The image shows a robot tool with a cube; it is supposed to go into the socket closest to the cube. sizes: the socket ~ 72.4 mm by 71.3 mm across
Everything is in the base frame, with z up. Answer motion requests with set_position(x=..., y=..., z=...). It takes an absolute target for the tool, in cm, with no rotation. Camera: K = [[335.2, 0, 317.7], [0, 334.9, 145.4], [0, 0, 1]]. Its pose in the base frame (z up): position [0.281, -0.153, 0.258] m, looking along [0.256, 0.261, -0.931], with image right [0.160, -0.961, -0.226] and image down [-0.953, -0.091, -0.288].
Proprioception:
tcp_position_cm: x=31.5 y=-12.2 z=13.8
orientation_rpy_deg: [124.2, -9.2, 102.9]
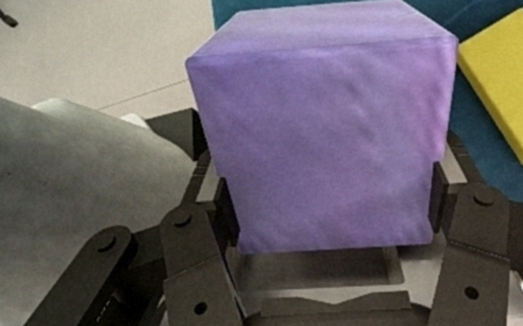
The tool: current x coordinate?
31.5 cm
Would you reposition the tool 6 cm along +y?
set_position(x=31.5, y=-6.2, z=13.8)
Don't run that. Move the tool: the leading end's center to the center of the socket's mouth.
set_position(x=30.0, y=-11.3, z=13.2)
